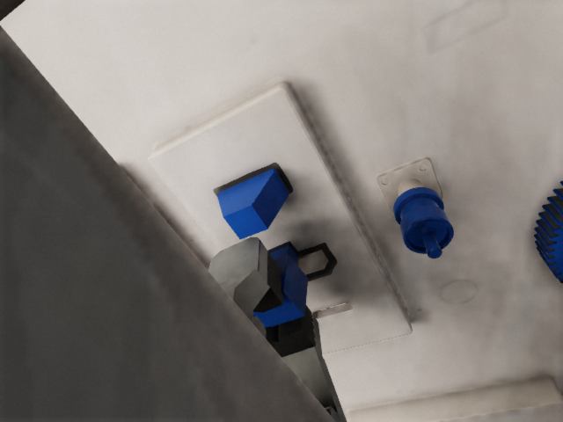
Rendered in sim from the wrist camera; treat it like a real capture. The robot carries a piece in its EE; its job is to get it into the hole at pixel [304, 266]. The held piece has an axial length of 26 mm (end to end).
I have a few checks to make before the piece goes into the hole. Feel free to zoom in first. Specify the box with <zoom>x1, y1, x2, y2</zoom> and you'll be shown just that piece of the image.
<zoom>170, 160, 360, 350</zoom>
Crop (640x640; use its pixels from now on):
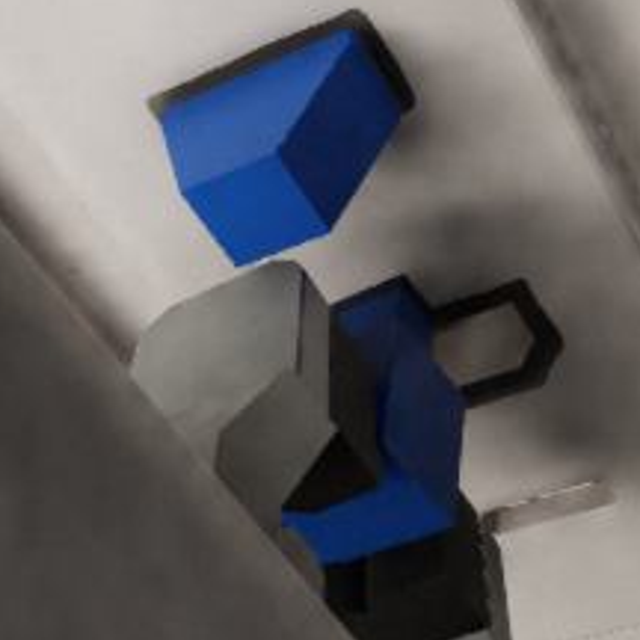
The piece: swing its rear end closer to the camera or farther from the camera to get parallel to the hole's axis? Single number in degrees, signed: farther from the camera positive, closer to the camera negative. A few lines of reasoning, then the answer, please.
Leading end at (360, 325)
20 mm back along its center line: (333, 468)
If it were straight, that would be at (341, 467)
The difference has a component of 1.3 px farther from the camera
At about 7.0 px/mm, that's 1.3 / 7.0 = 0.2 mm
Its rear end leans asin(0.2 / 20) = 1° that way, so its leading end points closer to the camera
Answer: -1
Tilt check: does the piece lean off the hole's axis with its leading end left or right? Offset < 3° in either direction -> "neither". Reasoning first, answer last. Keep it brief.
Leading end at (360, 325)
20 mm back along its center line: (333, 468)
If it were straight, that would be at (341, 467)
The difference has a component of 8.0 px left
At about 10.43 px/mm, that's 8.0 / 10.43 = 0.8 mm
Its rear end leans asin(0.8 / 20) = 2° that way, so its leading end points right
Answer: neither
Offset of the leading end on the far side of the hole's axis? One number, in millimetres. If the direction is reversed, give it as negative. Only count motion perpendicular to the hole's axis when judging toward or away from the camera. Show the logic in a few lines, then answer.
Leading end at (360, 325), hole at (454, 358)
Gap along the axis ≈ 0.9 mm
Pushed straight in, it lands at (361, 319)
Its miss has a component of 30.4 px closer to the camera
Scale that way ≈ 6.65 px/mm
Offset = 30.4 / 6.65 = 4.6 mm
Answer: -4.6
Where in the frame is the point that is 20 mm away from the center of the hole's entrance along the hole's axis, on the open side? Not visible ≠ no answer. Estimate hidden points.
(447, 502)
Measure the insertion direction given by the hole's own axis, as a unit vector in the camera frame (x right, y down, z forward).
[0.08, -0.58, 0.81]
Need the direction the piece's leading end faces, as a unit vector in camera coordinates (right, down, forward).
[0.12, -0.59, 0.80]
